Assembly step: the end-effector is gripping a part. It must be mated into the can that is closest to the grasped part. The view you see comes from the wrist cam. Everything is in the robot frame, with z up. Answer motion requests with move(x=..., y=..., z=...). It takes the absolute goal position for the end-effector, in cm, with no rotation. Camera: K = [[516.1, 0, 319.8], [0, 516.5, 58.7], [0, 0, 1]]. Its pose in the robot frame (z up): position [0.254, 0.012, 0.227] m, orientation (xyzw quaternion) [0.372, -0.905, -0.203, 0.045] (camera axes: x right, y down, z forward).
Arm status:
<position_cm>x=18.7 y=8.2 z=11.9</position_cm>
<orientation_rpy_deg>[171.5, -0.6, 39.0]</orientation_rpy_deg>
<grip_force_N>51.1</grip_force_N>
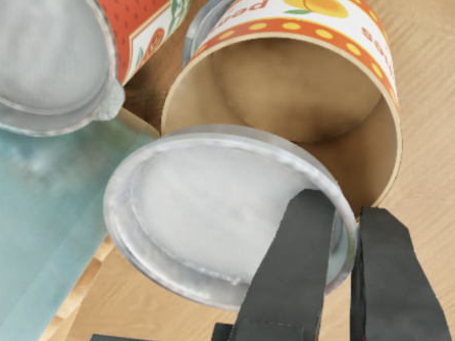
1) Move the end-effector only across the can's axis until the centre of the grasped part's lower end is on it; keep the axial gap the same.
move(x=19.1, y=6.2, z=11.9)

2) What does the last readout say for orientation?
[171.5, -0.6, 39.0]
